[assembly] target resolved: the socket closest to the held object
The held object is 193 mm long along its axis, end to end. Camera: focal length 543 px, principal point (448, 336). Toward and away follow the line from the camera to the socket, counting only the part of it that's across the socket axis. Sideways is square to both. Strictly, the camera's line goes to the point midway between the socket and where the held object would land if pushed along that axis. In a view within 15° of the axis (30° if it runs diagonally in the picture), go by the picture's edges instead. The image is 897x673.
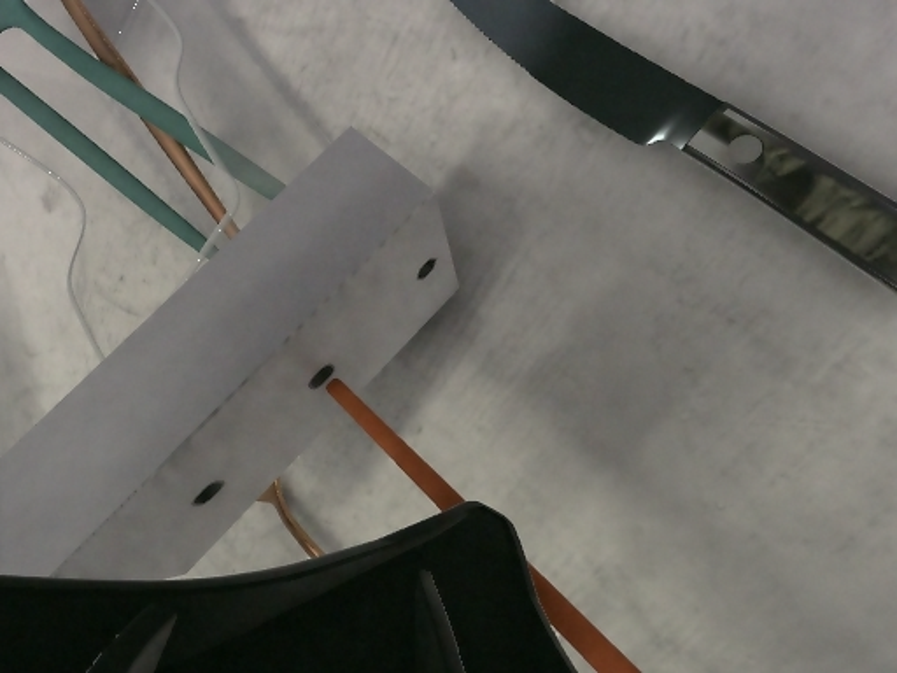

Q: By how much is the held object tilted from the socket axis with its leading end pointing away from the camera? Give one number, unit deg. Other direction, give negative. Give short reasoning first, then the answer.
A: If it were straight, the held object would be seen about 68° from end-on
It's seen about 67° from end-on
Its rear end leans 68 - 67 = 1° nearer to the camera, so its leading end points further from the camera
Answer: 1
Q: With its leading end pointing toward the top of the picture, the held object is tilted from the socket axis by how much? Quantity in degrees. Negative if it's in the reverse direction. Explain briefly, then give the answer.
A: Leading end at (331, 383)
50 mm back along its center line: (465, 517)
If it were straight, that would be at (466, 516)
The difference has a component of 1.9 px toward the bottom of the picture
At about 4.17 px/mm, that's 1.9 / 4.17 = 0.5 mm
Its rear end leans asin(0.5 / 50) = 1° that way, so its leading end points toward the top of the picture
Answer: 1
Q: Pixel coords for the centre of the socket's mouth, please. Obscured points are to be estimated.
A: (321, 376)
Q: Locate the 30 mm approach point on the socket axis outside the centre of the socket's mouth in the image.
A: (400, 454)
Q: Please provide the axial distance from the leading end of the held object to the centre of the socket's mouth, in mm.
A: 2.3 mm
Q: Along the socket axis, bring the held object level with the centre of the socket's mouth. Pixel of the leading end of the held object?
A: (326, 377)
